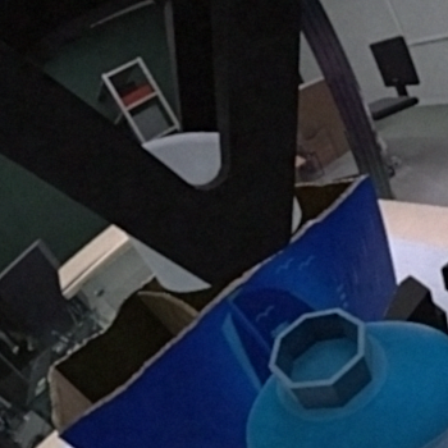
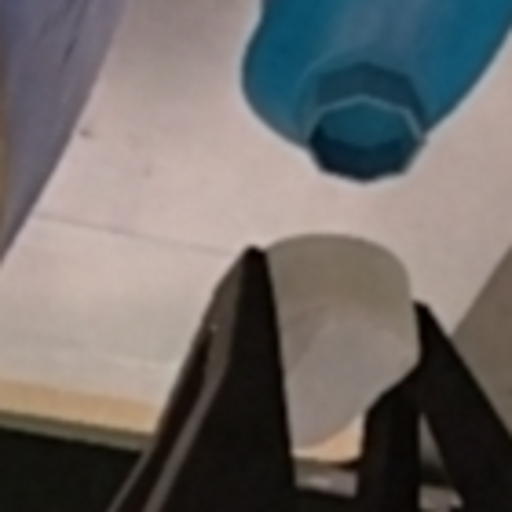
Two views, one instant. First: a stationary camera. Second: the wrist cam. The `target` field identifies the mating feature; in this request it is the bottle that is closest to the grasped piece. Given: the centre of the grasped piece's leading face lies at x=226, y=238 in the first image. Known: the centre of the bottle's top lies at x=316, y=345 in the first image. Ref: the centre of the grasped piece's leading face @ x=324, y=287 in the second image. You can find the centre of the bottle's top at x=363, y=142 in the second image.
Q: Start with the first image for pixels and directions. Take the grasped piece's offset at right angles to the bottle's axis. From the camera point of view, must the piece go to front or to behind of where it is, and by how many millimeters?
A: To front, 3.1 mm
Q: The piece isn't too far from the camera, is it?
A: Yes, it is.
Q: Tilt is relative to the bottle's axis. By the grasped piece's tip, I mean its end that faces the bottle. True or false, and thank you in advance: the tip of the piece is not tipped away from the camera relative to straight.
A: False
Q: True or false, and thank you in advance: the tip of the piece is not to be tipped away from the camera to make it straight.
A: True
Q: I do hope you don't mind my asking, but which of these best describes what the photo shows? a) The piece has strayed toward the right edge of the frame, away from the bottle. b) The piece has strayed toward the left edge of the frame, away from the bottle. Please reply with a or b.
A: b
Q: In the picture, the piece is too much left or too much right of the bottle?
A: Too much left
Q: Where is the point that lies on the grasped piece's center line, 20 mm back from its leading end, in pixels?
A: x=180, y=150
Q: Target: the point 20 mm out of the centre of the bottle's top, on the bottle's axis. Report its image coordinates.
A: x=286, y=286
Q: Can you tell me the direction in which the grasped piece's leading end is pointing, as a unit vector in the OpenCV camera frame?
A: [0.38, 0.73, 0.56]
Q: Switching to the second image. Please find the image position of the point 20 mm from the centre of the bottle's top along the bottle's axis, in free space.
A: x=360, y=215
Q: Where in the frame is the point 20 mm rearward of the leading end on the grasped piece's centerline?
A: x=324, y=387
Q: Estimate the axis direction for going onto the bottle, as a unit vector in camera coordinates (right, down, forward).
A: [0.05, -0.70, 0.71]
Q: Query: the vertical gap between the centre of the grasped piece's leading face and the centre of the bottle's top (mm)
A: 35.1 mm
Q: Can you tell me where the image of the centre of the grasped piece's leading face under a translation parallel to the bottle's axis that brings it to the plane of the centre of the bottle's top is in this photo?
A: x=333, y=151
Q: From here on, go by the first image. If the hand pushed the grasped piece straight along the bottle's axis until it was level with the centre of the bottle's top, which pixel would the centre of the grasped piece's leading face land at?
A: x=291, y=349
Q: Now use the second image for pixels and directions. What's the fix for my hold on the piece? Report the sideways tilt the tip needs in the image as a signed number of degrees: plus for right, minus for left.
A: 3°
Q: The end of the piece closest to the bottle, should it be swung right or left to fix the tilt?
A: It should be swung right.
